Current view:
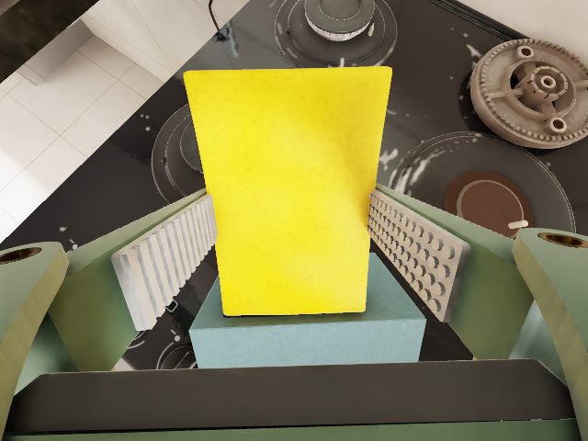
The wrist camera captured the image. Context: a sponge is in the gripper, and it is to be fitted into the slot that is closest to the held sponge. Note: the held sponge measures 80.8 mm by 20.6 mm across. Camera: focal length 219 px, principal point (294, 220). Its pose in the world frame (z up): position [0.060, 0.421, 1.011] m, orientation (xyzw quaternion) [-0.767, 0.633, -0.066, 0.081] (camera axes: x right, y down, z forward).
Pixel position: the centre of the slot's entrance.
(294, 301)
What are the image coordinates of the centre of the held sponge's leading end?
(294, 303)
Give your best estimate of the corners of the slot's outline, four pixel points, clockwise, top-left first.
(231, 291), (355, 285), (368, 312), (221, 319)
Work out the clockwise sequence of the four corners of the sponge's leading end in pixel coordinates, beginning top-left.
(231, 294), (356, 291), (366, 313), (222, 317)
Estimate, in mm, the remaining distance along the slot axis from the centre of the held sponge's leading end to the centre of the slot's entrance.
3 mm
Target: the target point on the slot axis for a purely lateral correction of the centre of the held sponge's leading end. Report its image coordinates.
(294, 297)
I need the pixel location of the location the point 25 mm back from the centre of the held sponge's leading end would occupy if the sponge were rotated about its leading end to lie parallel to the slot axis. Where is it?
(292, 267)
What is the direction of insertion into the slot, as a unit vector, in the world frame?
[-0.83, -0.20, -0.52]
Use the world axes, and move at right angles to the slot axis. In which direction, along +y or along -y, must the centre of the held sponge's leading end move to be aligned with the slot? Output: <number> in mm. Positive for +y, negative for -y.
1
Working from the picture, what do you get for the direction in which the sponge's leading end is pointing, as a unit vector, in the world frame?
[-0.83, -0.18, -0.53]
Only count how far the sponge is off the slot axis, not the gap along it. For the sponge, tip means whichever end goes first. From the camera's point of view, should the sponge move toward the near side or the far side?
Toward the far side.
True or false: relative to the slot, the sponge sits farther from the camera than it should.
False
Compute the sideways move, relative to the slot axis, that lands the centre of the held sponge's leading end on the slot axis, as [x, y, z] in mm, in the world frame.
[2.7, 0.7, -4.6]
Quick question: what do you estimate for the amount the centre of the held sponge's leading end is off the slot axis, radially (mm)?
5
